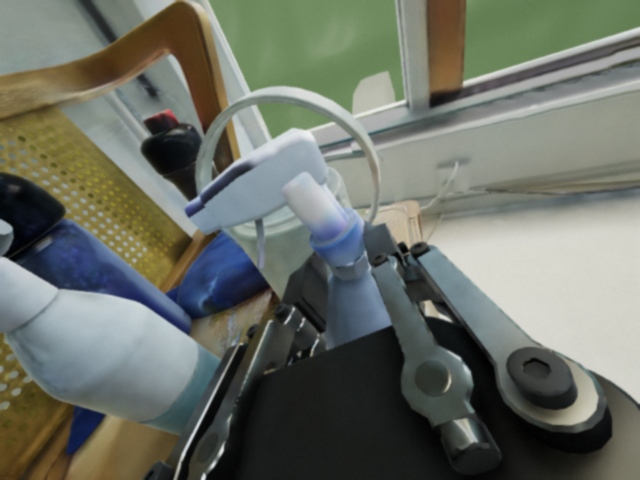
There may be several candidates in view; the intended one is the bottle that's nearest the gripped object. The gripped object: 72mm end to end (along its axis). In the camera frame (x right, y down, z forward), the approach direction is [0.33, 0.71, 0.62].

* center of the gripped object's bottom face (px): x=346, y=245
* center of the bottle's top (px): x=345, y=252
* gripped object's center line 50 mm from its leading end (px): x=293, y=179
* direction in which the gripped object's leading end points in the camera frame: [0.57, 0.65, 0.50]
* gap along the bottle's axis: 12.1 mm
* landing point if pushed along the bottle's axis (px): x=351, y=258
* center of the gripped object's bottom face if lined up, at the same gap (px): x=340, y=239
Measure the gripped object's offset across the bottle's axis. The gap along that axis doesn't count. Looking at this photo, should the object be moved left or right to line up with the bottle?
It should be moved left.
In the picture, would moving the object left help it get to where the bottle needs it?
Yes
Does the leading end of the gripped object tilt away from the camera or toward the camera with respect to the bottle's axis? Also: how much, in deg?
toward, 5.2°
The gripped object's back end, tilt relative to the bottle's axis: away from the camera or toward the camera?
away
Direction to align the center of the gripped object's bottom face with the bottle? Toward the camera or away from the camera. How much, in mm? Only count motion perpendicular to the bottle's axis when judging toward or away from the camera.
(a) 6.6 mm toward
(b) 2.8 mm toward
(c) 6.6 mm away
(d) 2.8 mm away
c
